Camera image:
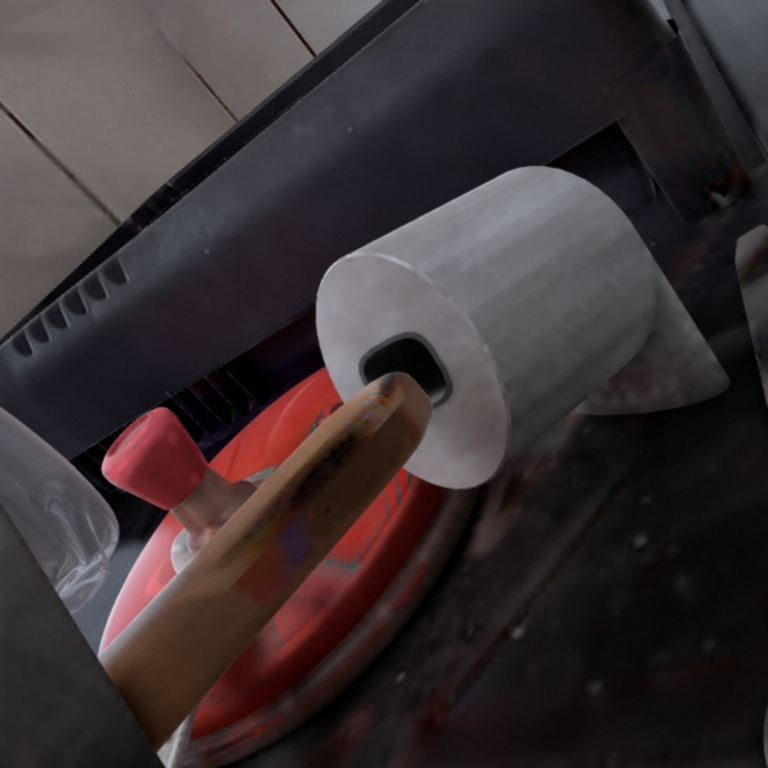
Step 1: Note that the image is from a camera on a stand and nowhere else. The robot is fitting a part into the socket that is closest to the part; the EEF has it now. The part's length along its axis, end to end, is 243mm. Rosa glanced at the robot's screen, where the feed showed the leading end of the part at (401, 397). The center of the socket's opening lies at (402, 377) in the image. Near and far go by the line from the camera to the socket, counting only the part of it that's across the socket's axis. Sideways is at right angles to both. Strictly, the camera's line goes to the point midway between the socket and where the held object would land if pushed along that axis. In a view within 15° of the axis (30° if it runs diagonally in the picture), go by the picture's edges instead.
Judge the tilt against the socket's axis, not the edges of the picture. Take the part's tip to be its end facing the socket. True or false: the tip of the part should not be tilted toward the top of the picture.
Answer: True

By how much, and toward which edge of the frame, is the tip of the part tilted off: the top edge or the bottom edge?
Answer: 11° toward the top edge

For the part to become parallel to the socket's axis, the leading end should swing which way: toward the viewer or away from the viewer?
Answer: toward

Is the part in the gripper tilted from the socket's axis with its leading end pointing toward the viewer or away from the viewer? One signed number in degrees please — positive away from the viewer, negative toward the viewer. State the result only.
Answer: 6

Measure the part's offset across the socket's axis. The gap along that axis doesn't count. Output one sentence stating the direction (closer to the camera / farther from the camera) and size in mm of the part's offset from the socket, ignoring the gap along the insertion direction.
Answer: The part is 9 mm closer to the camera.

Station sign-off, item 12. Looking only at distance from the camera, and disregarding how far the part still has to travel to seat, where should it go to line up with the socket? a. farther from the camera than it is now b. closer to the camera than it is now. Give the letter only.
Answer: a
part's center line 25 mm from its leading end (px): (334, 473)
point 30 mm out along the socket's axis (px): (303, 444)
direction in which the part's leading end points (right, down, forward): [0.54, -0.58, 0.61]
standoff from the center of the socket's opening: 9 mm
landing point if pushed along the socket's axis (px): (430, 377)
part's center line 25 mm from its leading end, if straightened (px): (314, 458)
